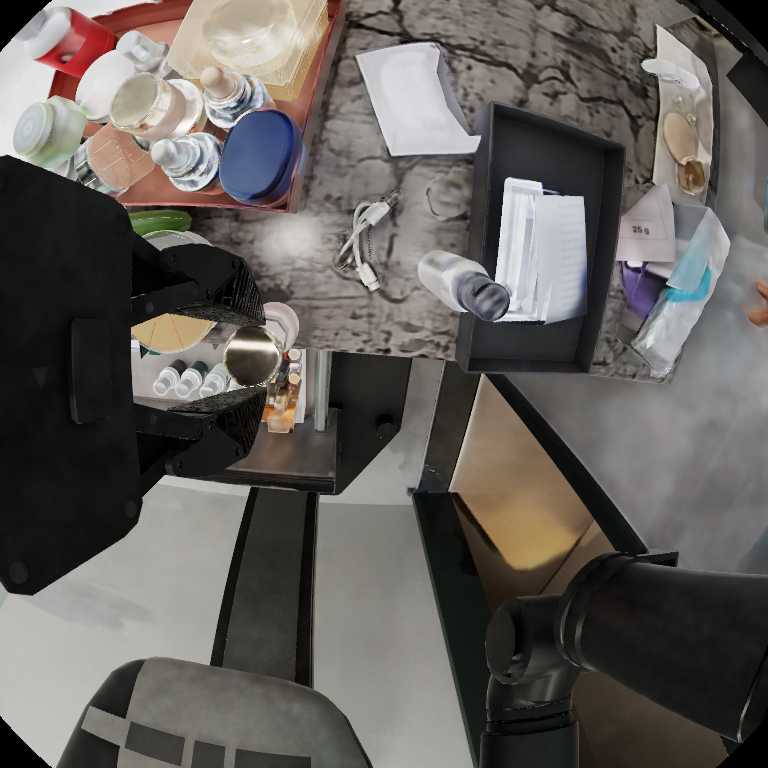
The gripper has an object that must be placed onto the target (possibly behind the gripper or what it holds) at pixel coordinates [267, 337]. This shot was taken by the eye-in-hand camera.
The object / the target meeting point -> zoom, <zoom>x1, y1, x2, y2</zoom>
<zoom>210, 290, 330, 410</zoom>
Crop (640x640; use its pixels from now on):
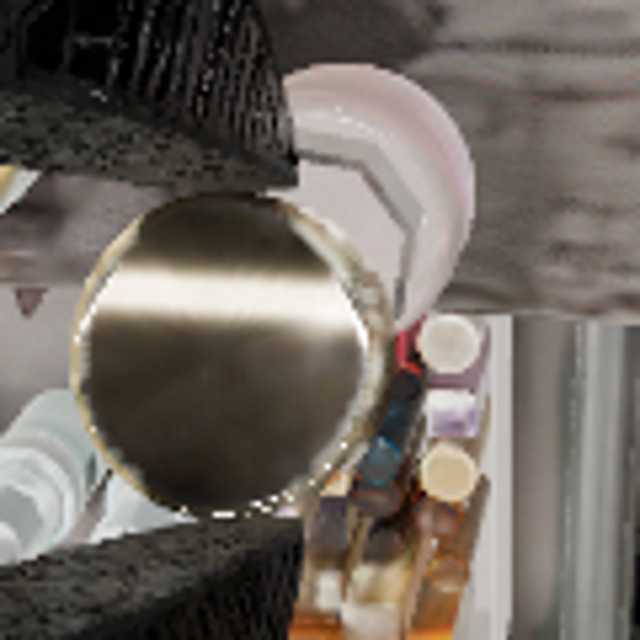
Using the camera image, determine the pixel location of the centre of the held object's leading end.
(247, 354)
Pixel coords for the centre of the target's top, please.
(305, 255)
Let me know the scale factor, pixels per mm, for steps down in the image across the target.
7.8
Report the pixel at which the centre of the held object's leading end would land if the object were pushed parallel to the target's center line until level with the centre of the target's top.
(304, 263)
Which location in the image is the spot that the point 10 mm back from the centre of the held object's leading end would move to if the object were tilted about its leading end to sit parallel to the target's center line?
(225, 390)
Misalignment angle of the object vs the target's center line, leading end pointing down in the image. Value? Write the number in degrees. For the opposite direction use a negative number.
21
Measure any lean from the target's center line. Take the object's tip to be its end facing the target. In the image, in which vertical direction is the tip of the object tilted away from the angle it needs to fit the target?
Down
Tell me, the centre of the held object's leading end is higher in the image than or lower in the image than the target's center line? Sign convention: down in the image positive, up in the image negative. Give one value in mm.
1.0
